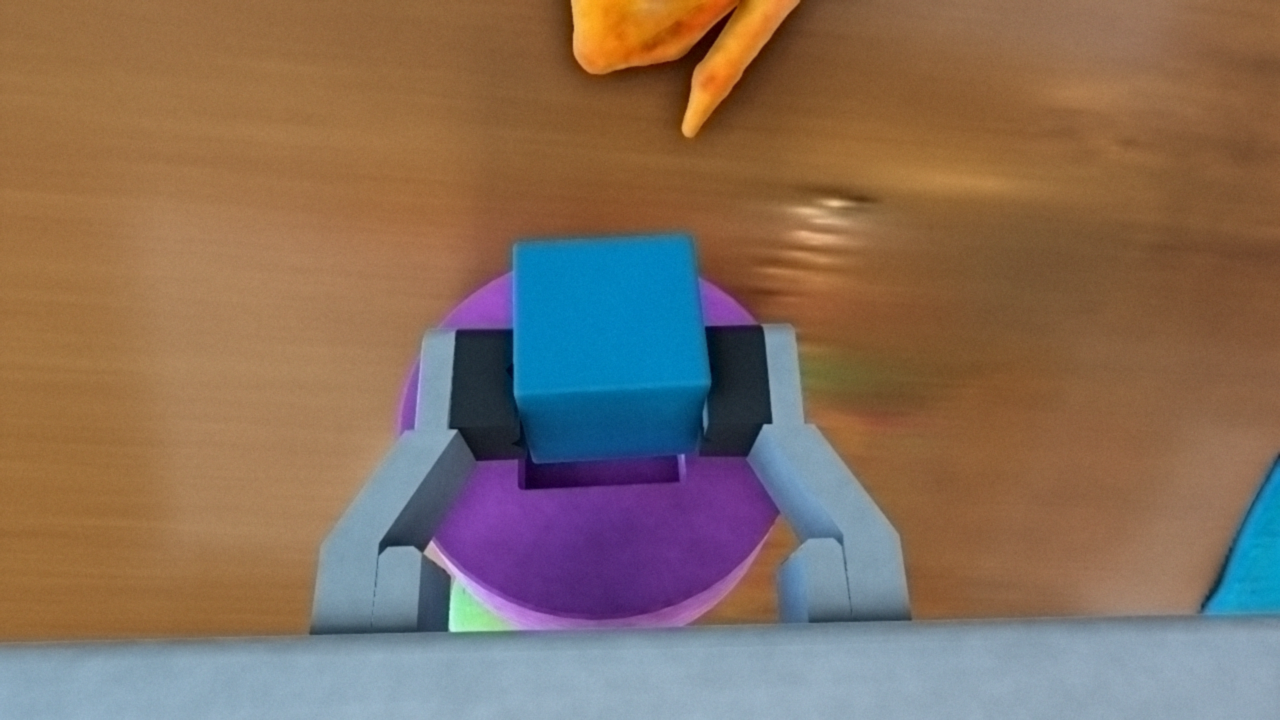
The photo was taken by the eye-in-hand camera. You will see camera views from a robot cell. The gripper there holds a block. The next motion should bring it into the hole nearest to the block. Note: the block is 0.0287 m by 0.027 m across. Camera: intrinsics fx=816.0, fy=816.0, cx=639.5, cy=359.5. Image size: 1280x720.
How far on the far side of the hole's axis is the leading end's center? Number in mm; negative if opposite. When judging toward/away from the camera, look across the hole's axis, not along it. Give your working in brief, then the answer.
Leading end at (610, 390), hole at (599, 413)
Gap along the axis ≈ 15.8 mm
Pushed straight in, it lands at (611, 426)
Its miss has a component of 13.4 px nearer to the camera
Scale that way ≈ 4.55 px/mm
Offset = 13.4 / 4.55 = 2.9 mm
Answer: -2.9

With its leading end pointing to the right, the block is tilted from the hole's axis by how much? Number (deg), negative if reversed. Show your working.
Leading end at (610, 390)
20 mm back along its center line: (609, 336)
If it were straight, that would be at (609, 334)
The difference has a component of 0.9 px to the left
At about 6.23 px/mm, that's 0.9 / 6.23 = 0.1 mm
Its tail end leans asin(0.1 / 20) = 0° that way
Answer: 0

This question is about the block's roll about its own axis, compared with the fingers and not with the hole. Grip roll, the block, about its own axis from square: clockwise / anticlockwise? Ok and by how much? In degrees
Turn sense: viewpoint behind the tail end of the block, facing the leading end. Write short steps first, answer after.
Across its leading end, its midline runs from (531, 395) to (688, 386)
Square in the fingers, that would run from (531, 391) to (689, 389)
So it's rolled about 3° anticlockwise
Answer: Anticlockwise, 3°
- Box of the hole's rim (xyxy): [517, 343, 686, 490]
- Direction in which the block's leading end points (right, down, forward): [-0.02, 0.46, 0.89]
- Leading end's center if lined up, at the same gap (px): (598, 376)
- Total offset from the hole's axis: 3.7 mm
